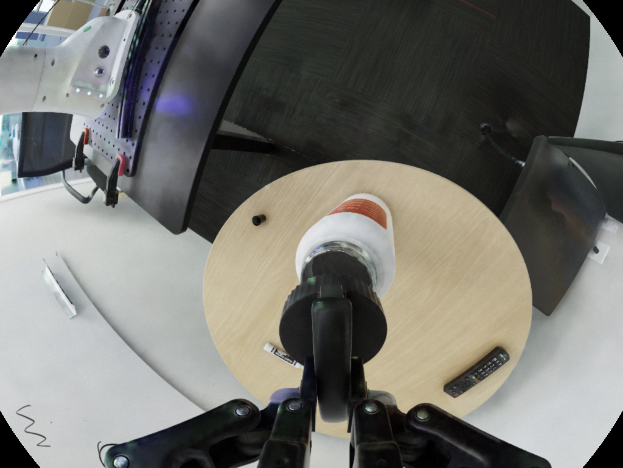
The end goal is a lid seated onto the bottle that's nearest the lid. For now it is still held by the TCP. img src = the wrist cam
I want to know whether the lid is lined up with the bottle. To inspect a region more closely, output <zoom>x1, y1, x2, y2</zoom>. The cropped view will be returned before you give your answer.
<zoom>240, 200, 450, 410</zoom>
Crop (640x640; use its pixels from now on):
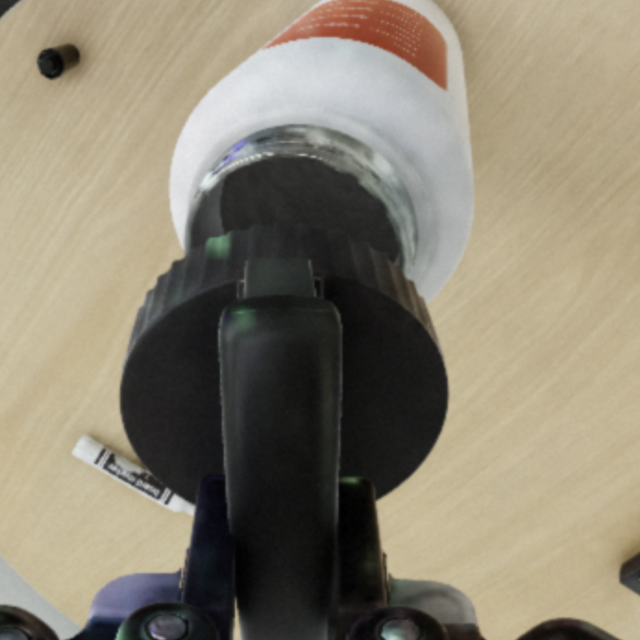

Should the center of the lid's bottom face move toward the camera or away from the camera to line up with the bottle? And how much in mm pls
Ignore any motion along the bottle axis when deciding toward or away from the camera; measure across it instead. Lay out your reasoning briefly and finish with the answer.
Leading end at (282, 357), bottle at (291, 260)
Gap along the axis ≈ 23.9 mm
Pushed straight on, it lands at (303, 306)
Its miss has a component of 38.0 px away from the camera
Scale that way ≈ 3.42 px/mm
Offset = 38.0 / 3.42 = 11.1 mm
Answer: toward, 11.1 mm

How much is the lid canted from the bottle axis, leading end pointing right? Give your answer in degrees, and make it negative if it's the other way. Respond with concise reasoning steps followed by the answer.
Leading end at (282, 357)
50 mm back along its center line: (283, 519)
If it were straight, that would be at (216, 511)
The difference has a component of 63.4 px right
At about 5.75 px/mm, that's 63.4 / 5.75 = 11.0 mm
Its back end leans asin(11.0 / 50) = 13° that way, so its leading end points left
Answer: -13

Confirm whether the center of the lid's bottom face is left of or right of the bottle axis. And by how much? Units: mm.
right, 7.3 mm

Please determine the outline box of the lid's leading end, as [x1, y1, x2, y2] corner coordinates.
[132, 220, 432, 467]

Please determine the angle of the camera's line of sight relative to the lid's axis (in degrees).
35 deg

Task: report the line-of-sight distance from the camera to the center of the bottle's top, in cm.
18.7 cm
